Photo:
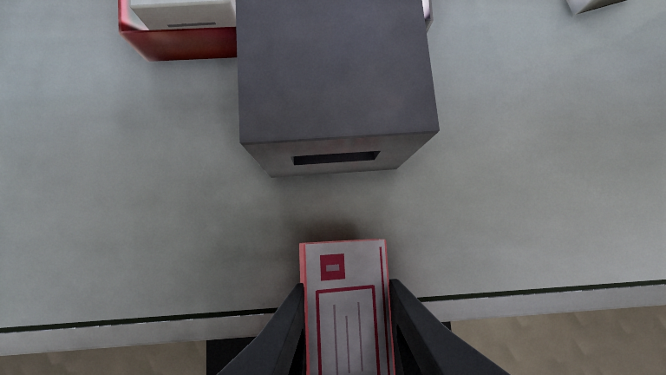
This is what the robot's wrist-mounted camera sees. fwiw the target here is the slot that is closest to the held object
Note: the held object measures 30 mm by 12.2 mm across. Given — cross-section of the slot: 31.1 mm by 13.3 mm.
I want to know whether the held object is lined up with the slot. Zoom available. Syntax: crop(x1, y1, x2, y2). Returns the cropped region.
crop(130, 45, 460, 375)
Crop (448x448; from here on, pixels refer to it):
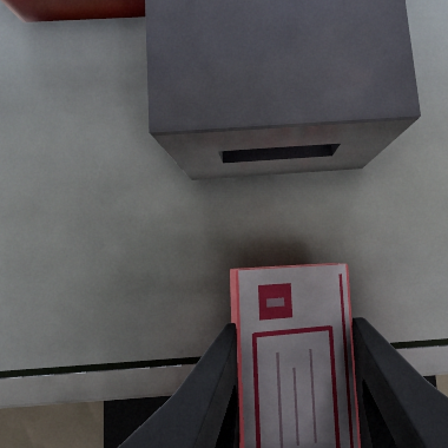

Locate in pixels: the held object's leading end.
x=287, y=266

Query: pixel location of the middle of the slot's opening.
x=278, y=153

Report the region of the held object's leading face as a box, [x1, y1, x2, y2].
[229, 263, 348, 270]

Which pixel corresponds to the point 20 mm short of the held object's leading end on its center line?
x=291, y=343

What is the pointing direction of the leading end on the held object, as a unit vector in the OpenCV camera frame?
[-0.05, -0.99, 0.14]

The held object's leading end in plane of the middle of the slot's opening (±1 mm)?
no

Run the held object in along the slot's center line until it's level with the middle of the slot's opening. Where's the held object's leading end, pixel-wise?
x=279, y=159

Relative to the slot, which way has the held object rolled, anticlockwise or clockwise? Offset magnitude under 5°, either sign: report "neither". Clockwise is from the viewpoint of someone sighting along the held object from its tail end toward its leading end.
clockwise

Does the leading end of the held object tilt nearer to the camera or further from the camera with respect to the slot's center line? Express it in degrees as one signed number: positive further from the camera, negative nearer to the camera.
-1

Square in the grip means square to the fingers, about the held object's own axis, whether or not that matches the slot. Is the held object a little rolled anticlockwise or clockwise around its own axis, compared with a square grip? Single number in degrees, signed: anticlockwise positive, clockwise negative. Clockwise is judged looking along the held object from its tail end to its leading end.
-15

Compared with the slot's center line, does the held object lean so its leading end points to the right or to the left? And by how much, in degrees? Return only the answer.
2° right

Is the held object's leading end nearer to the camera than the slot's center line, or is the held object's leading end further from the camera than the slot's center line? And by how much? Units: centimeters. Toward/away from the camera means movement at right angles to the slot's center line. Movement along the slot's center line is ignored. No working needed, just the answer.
0.62 cm further

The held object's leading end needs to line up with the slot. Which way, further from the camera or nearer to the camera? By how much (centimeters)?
0.62 cm nearer
